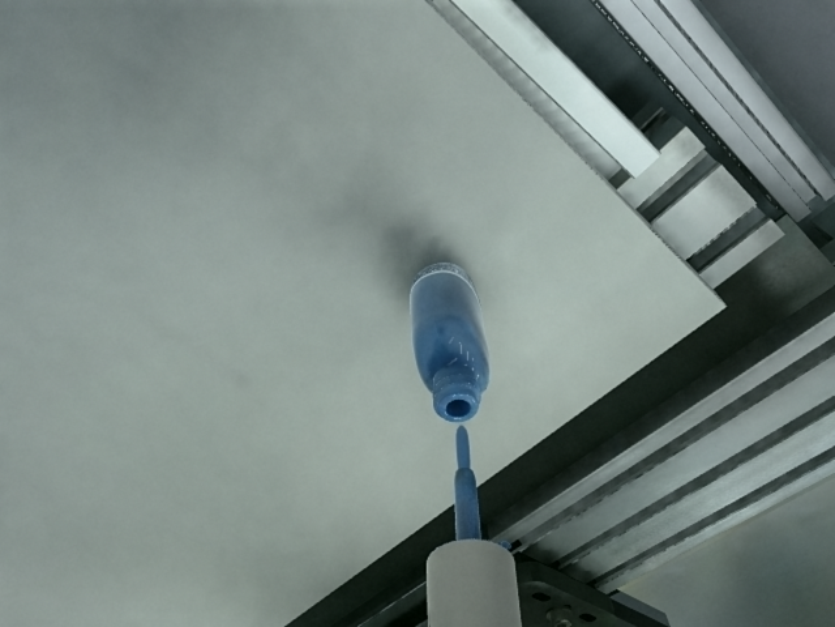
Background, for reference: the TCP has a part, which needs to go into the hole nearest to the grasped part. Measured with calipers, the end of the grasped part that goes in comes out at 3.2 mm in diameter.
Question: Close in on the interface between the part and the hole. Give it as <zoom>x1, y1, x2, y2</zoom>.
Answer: <zoom>320, 320, 560, 560</zoom>
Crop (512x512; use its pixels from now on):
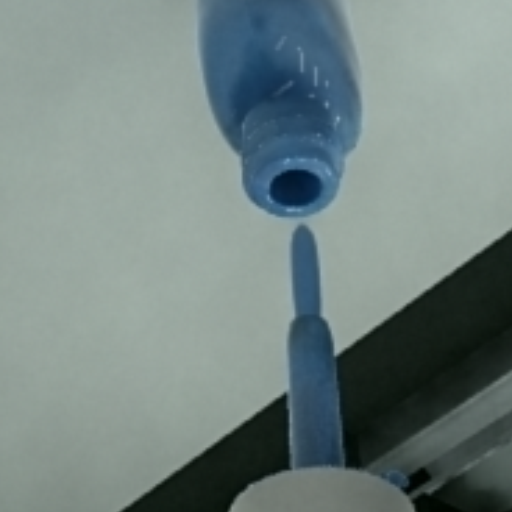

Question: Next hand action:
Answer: Swing the part's back end 2° to the right, pivoting on its leading end. Move the part 4 mm away from the viewer. Then guide it straight in.
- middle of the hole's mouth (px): (295, 188)
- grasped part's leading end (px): (302, 227)
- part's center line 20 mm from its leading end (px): (312, 381)
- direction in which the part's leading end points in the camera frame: [0.01, -0.60, 0.80]

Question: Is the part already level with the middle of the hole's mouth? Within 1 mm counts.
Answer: no
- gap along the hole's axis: 10 mm
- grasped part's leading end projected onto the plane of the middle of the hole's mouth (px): (294, 163)
